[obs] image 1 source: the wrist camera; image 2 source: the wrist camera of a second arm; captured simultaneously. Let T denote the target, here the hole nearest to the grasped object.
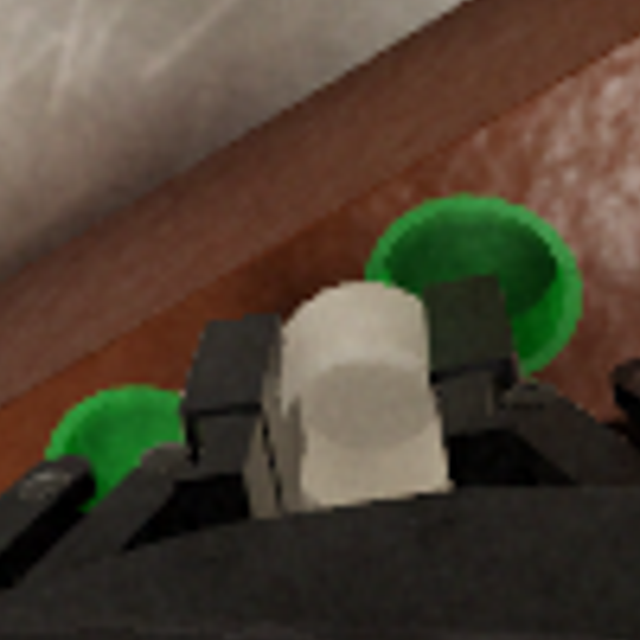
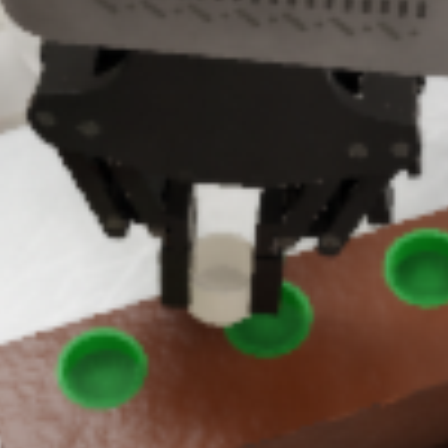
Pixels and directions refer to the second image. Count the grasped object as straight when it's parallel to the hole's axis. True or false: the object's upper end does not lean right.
false
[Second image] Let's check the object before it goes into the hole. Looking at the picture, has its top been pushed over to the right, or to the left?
Right
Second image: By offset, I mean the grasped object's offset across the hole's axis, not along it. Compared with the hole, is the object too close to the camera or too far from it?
Too far
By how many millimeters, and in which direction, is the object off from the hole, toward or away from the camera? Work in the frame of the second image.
2 mm away from the camera
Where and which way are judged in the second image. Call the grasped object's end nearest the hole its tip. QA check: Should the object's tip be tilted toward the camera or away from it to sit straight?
The tip should be tilted 6° away from the camera.
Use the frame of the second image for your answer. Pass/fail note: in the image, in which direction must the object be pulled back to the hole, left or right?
Right
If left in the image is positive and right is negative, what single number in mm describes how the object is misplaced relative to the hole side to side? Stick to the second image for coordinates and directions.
+11 mm
